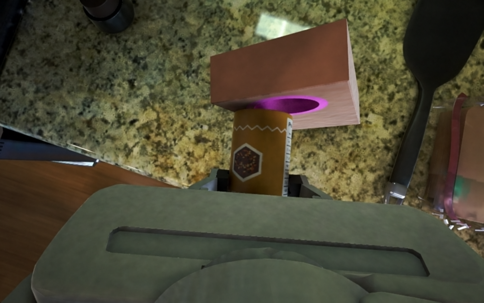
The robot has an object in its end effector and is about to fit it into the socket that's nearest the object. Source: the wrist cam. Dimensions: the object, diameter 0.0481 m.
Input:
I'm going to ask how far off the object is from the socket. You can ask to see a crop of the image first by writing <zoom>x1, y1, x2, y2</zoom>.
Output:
<zoom>190, 40, 360, 210</zoom>
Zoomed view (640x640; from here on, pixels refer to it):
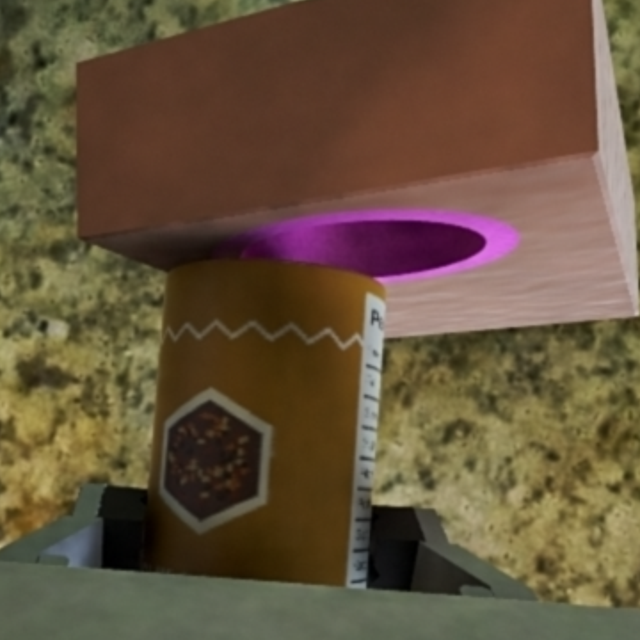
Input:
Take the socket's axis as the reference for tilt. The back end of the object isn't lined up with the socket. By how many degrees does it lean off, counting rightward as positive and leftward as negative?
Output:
-5.5°
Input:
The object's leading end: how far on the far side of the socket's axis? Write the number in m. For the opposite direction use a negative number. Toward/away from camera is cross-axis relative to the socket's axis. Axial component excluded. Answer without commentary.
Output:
0.0005
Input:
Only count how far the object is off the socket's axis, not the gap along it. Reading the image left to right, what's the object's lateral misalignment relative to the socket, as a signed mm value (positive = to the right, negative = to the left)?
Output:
-18.7 mm
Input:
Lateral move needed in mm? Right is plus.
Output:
18.7 mm
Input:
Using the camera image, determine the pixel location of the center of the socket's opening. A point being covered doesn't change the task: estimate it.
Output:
(360, 253)
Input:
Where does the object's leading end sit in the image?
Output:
(274, 285)
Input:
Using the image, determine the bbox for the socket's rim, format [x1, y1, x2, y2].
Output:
[241, 219, 485, 279]
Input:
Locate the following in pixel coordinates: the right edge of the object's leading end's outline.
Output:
(386, 290)
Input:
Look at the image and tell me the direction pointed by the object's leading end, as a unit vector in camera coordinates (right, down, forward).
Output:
[0.08, -0.99, 0.06]
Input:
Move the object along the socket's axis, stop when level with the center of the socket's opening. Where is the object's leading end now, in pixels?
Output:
(274, 258)
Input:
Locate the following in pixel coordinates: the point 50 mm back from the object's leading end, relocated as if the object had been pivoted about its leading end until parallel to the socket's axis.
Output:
(279, 513)
